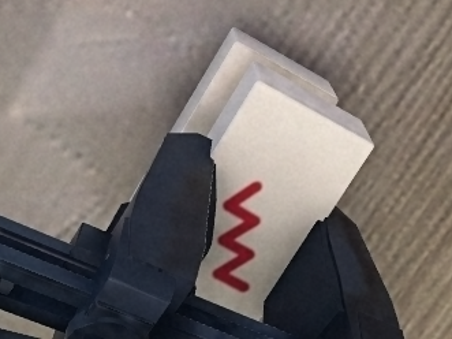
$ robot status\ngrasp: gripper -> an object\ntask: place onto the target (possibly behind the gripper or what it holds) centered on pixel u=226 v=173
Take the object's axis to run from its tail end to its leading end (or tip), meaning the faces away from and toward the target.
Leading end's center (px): [241, 197]
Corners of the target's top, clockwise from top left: [235, 39], [343, 98], [218, 296], [109, 249]
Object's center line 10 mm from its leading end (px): [243, 217]
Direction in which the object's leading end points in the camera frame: [-0.17, -0.30, 0.94]
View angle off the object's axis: 26°
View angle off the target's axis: 24°
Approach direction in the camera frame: [-0.19, -0.29, 0.94]
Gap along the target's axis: 12.7 mm
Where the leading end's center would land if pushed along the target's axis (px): [238, 174]
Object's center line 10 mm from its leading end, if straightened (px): [244, 216]
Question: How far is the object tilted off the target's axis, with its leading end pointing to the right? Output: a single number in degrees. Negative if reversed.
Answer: 1
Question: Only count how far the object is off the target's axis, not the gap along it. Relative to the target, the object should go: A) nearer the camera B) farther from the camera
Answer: A
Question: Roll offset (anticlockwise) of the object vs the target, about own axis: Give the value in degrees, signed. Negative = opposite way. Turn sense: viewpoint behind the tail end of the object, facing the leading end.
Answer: 0
